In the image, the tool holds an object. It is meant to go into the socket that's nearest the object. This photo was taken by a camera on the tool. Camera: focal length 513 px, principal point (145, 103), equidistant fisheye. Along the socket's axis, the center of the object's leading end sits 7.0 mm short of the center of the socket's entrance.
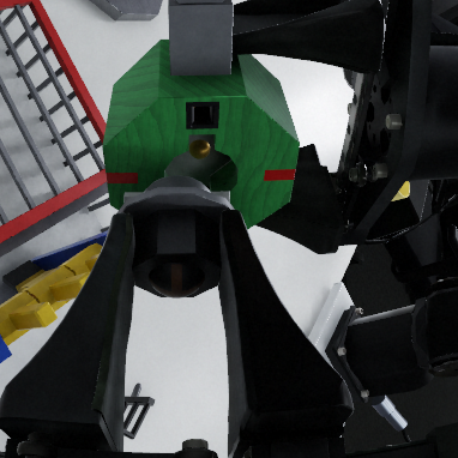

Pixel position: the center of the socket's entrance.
(201, 176)
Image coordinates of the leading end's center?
(177, 195)
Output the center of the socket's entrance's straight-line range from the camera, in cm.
17.7 cm
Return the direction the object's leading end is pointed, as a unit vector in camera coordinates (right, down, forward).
[0.04, -0.64, 0.77]
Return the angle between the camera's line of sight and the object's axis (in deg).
50°
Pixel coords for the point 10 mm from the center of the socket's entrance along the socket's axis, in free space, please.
(202, 197)
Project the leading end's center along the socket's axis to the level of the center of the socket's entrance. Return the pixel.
(177, 181)
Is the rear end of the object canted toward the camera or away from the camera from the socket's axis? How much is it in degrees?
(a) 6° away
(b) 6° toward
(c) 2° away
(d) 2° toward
a
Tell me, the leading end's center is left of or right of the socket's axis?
left
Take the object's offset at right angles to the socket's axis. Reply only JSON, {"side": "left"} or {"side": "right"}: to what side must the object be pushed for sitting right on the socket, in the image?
{"side": "right"}
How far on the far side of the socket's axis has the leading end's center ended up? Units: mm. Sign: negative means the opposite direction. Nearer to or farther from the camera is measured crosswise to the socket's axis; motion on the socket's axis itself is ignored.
2
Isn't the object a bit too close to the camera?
No
